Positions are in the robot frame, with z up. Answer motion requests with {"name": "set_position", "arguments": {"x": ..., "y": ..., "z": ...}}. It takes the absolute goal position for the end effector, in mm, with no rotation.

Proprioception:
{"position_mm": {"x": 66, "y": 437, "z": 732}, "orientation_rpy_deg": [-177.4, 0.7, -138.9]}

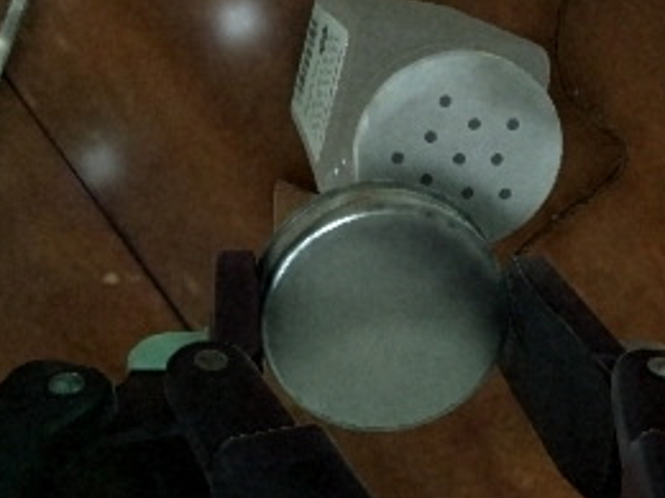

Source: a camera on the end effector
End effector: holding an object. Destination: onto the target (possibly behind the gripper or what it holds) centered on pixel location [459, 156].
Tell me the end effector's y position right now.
437
